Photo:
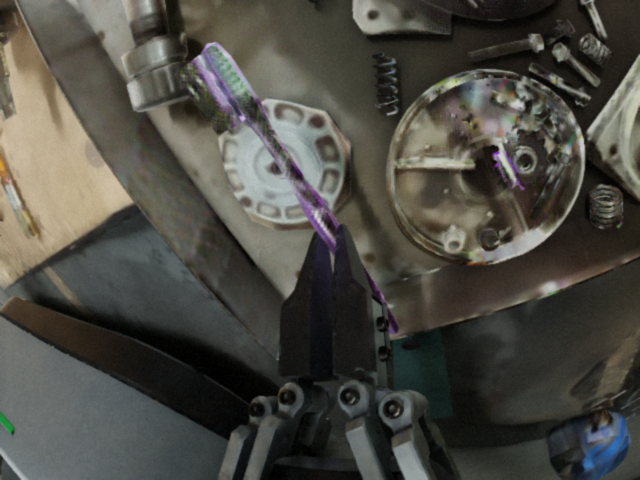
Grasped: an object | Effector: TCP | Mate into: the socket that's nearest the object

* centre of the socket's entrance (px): [410, 345]
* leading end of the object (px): [394, 332]
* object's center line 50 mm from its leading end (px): [362, 283]
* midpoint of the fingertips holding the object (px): [332, 226]
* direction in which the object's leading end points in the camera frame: [0.47, 0.68, 0.56]
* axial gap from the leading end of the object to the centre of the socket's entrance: 15.3 mm
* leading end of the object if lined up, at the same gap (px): [405, 330]
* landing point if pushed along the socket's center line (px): [399, 347]
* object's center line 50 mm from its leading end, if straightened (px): [371, 270]
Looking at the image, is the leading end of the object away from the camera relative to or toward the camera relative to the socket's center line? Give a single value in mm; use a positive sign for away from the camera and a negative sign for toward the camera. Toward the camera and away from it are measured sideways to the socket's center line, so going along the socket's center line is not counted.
1.1
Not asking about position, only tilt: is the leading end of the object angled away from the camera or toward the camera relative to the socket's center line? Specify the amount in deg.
away, 7°
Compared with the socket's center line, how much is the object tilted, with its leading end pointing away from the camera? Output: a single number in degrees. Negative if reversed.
7
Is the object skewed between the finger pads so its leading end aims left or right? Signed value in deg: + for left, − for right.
1
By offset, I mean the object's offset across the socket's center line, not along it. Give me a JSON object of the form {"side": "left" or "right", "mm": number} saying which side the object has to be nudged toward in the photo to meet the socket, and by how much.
{"side": "right", "mm": 6.4}
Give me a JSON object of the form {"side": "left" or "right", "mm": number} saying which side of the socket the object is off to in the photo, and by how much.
{"side": "left", "mm": 6.4}
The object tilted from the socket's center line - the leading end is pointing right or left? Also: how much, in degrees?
right, 7°
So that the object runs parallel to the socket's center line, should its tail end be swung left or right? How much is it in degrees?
right, 7°
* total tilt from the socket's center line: 10°
